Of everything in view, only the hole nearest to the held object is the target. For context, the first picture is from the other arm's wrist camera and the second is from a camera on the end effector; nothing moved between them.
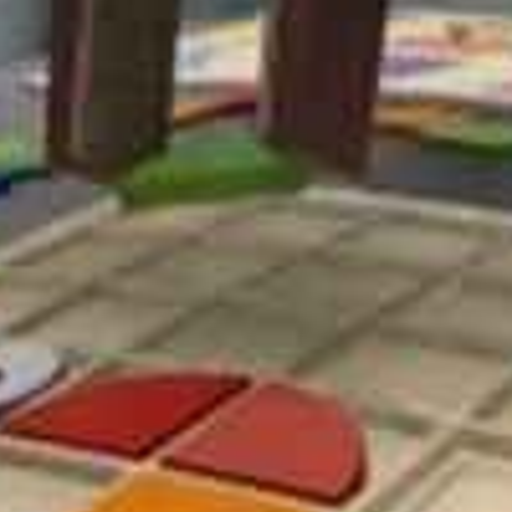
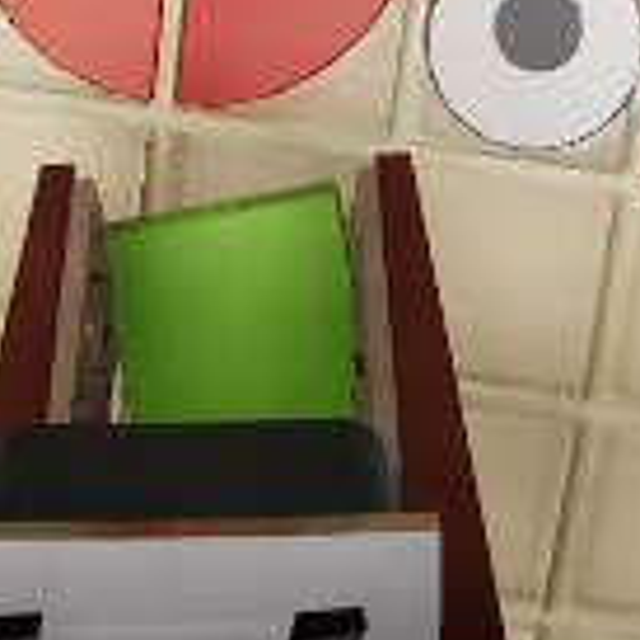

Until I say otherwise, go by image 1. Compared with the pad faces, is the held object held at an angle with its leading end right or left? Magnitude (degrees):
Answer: Hard to tell from this view: somewhere between 17° left and 25° right. I'd look again from closer, or from another side.
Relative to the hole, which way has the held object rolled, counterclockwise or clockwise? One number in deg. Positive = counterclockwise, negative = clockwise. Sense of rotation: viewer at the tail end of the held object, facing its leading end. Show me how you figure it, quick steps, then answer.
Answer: Across its leading end, its midline runs from [152, 188] to [325, 172]
Matched to the hole, that would run from [166, 181] to [313, 179]
So it's rolled about 18° counterclockwise
=> 18
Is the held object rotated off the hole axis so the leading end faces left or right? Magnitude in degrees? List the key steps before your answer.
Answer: Leading end at [237, 179]
10 mm back along its center line: [226, 116]
If it were straight, that would be at [231, 116]
The difference has a component of 5.2 px left
At about 7.21 px/mm, that's 5.2 / 7.21 = 0.7 mm
Its tail end leans asin(0.7 / 10) = 4° that way, so its leading end points right
=> 4° right
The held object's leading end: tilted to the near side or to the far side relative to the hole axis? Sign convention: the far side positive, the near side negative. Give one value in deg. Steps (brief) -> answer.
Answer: If it were straight, the held object would be seen about 76° from end-on
It's seen about 78° from end-on
Its tail end leans 78 - 76 = 2° to the far side, so its leading end points to the near side
=> -2
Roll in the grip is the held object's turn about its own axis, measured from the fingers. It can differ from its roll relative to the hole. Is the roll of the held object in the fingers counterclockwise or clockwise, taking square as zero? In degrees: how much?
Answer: 9° counterclockwise
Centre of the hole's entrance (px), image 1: [249, 330]
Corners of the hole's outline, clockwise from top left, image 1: [127, 351], [231, 293], [368, 315], [271, 375]
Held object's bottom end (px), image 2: [239, 319]
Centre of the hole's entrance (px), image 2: [262, 254]
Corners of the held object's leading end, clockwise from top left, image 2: [94, 224], [336, 179], [380, 410], [145, 451]
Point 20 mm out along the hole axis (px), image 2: [244, 304]
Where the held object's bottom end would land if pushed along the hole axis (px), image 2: [261, 255]
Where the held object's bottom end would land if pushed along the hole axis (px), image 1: [250, 330]
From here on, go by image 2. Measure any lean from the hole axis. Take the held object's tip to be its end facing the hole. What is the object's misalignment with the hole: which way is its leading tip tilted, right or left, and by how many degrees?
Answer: Left, 4 degrees
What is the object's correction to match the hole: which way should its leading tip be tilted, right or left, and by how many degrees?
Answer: Right, 4 degrees
